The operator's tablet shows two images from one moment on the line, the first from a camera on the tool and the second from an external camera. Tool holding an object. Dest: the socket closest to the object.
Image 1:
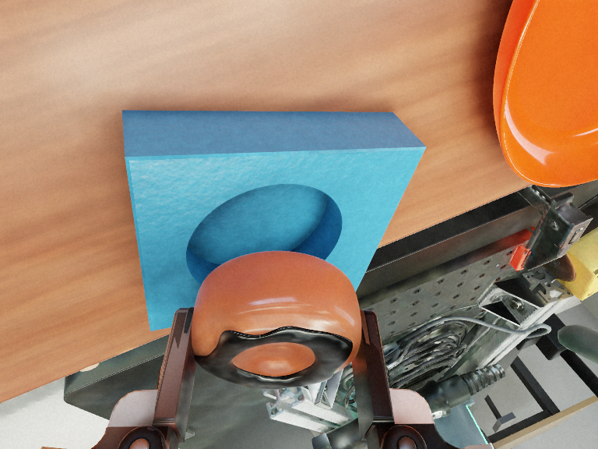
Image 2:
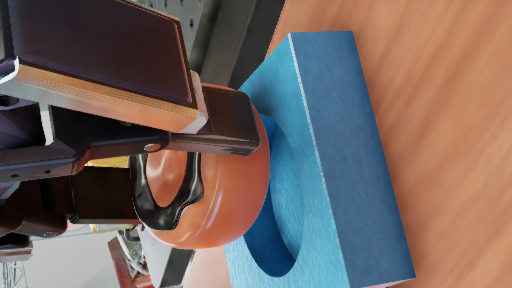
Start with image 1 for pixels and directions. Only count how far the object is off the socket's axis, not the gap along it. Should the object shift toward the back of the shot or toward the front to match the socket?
Toward the front

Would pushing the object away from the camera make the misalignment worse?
Yes

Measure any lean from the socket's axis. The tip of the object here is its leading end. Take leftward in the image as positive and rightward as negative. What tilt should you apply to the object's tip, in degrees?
17°

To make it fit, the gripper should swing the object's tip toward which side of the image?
Left

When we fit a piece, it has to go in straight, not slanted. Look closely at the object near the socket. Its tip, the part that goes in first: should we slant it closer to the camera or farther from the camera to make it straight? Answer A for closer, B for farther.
A

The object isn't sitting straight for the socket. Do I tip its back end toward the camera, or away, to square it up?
Away

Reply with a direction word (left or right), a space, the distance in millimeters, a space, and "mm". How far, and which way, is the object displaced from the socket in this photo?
left 3.4 mm
